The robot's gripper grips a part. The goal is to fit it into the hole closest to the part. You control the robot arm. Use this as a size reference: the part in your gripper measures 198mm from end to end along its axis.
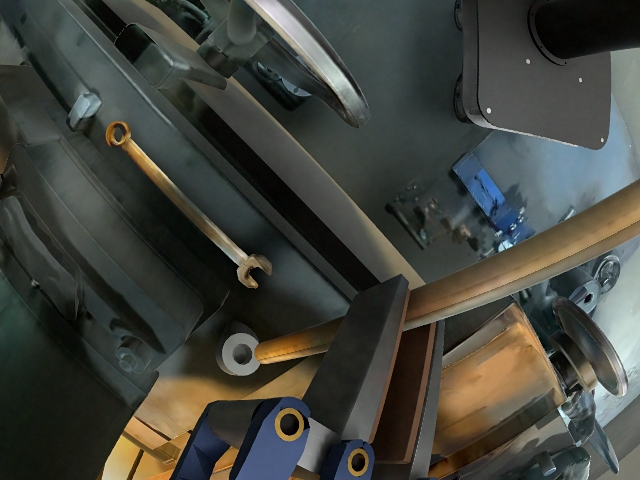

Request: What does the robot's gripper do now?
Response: Swing the part's back end 4° down in the image and 4° closer to the camera, pivoting on its leading end. Then slide it straight in.
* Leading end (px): x=263, y=353
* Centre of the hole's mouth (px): x=242, y=354
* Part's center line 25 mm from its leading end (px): x=287, y=347
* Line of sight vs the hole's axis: 22°
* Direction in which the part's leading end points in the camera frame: [-0.62, 0.41, 0.67]
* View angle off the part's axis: 30°
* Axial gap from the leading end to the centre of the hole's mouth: 33.2 mm
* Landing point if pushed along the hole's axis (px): x=242, y=355
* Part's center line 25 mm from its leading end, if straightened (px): x=285, y=351
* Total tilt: 6°
